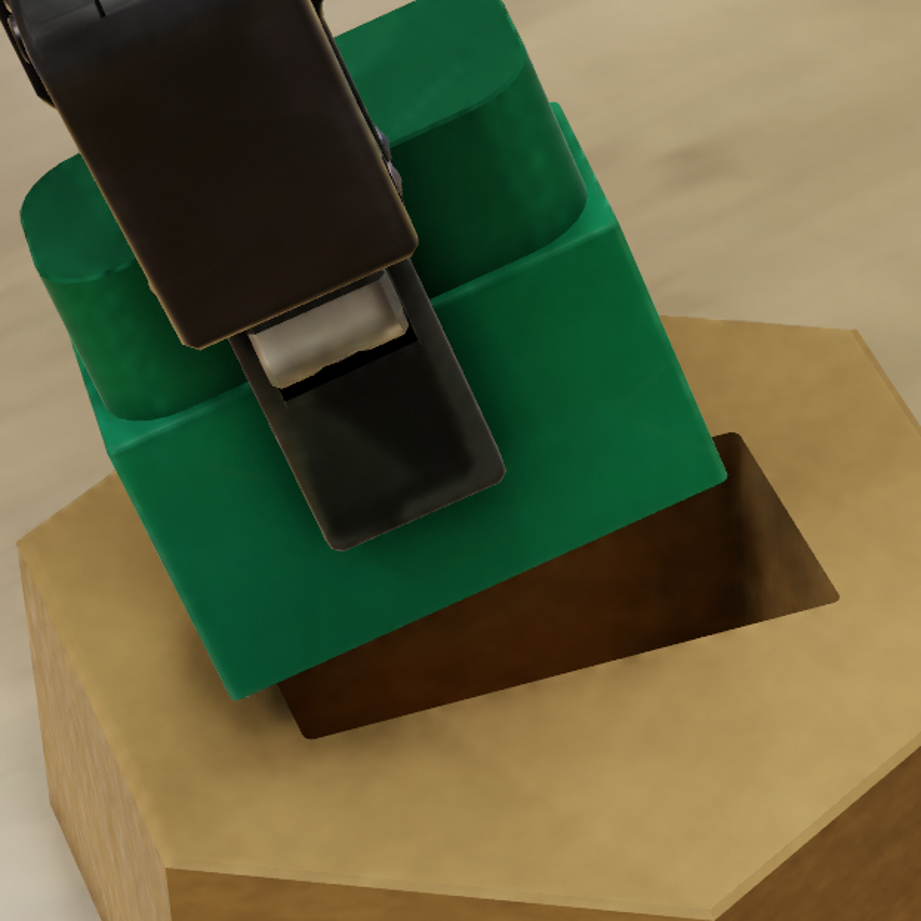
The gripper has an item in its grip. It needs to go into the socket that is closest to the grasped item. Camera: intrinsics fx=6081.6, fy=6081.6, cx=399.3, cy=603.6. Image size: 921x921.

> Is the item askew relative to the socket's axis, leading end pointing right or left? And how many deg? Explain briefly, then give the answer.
Leading end at (452,523)
10 mm back along its center line: (422,458)
If it were straight, that would be at (448,457)
The difference has a component of 26.0 px left
At about 8.61 px/mm, that's 26.0 / 8.61 = 3.0 mm
Its top leans asin(3.0 / 10) = 17° that way, so its leading end points right
=> right, 17°
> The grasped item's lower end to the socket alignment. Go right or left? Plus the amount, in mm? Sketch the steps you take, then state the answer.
Leading end at (452,523), socket at (527,581)
Gap along the axis ≈ 13.5 mm
Pushed straight in, it lands at (458,612)
Its miss has a component of 70.2 px left
Scale that way ≈ 8.41 px/mm
Offset = 70.2 / 8.41 = 8.3 mm
=> right, 8.3 mm
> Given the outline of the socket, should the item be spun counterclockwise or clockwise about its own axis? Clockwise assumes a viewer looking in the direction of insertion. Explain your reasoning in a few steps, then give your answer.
Across its leading end, its midline runs from (209,633) to (697,413)
Matched to the socket, that would run from (214,645) to (690,402)
So it's rolled about 5° clockwise
=> counterclockwise
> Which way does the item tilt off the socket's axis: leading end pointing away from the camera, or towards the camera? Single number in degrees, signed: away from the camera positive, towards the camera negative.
-4
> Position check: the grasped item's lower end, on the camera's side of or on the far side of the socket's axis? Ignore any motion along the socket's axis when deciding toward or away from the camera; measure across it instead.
camera's side
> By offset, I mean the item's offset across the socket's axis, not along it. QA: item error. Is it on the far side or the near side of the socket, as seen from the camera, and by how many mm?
Near side, 4.9 mm
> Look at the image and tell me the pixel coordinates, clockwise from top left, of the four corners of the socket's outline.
(217,563), (737,430), (842,600), (305,741)
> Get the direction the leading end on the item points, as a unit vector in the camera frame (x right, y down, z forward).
[0.36, 0.75, 0.56]
